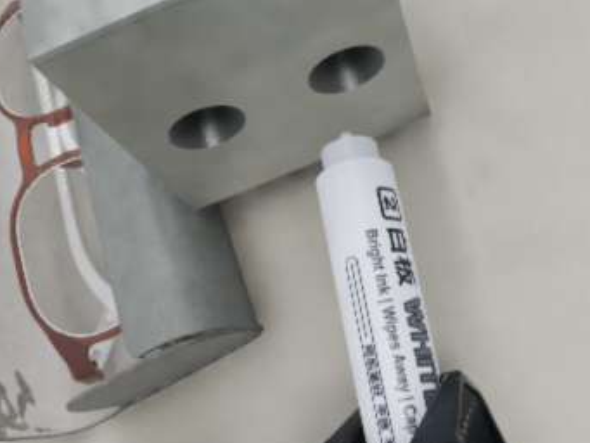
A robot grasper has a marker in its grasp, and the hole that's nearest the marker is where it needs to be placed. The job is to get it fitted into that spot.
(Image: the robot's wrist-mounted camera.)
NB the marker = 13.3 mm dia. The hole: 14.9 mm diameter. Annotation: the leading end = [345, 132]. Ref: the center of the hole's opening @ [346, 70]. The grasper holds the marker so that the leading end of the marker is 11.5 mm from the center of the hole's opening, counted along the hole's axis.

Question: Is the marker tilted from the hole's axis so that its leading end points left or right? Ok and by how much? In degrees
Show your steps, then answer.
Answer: Leading end at [345, 132]
50 mm back along its center line: [404, 414]
If it were straight, that would be at [449, 400]
The difference has a component of 46.5 px left
At about 6.45 px/mm, that's 46.5 / 6.45 = 7.2 mm
Its rear end leans asin(7.2 / 50) = 8° that way, so its leading end points right
Final answer: right, 8°
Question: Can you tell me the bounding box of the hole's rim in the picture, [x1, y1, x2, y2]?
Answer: [308, 45, 384, 93]
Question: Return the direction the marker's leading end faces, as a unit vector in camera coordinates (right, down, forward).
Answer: [-0.18, -0.84, 0.52]
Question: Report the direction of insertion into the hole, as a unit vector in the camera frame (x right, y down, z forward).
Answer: [-0.32, -0.80, 0.52]
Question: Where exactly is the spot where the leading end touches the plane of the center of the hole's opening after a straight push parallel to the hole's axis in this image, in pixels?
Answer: [324, 79]
